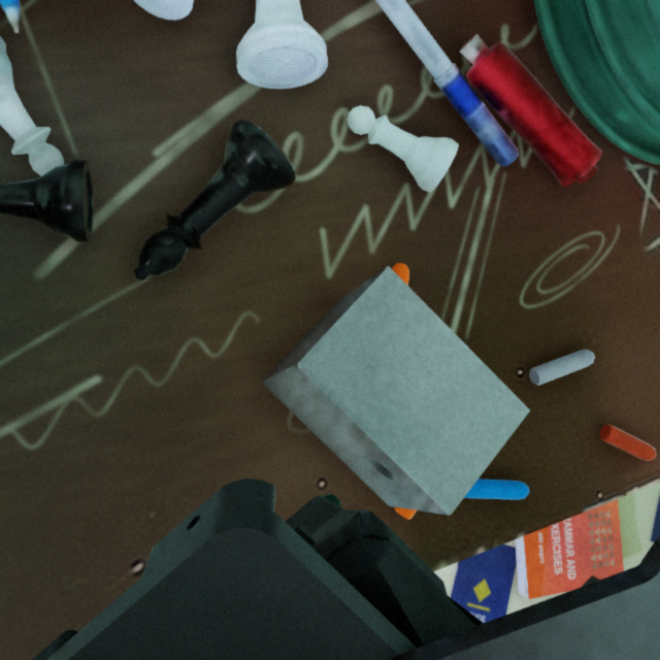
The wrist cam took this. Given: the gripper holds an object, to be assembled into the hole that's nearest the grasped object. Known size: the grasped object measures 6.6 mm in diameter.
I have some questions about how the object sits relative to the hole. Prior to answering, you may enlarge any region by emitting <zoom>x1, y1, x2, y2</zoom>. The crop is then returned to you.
<zoom>310, 400, 430, 520</zoom>
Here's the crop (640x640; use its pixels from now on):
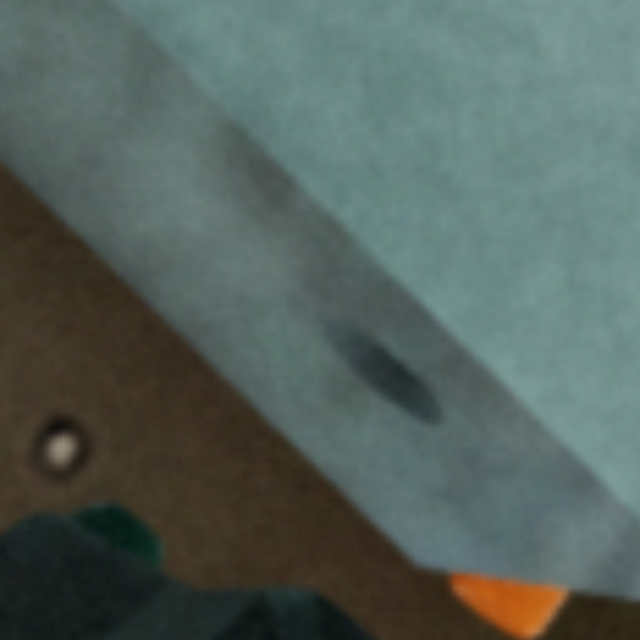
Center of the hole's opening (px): (382, 371)
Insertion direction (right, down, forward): [0.64, -0.69, 0.33]
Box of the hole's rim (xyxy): [320, 317, 445, 425]
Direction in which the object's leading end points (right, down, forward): [0.61, -0.69, 0.38]
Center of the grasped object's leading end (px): (134, 524)
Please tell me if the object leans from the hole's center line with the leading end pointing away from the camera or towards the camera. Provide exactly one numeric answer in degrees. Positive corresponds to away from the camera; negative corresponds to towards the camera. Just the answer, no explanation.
3
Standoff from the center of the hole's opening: 15.7 mm
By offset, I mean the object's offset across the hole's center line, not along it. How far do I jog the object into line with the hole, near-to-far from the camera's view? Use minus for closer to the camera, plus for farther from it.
+4.3 mm
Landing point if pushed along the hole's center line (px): (325, 296)
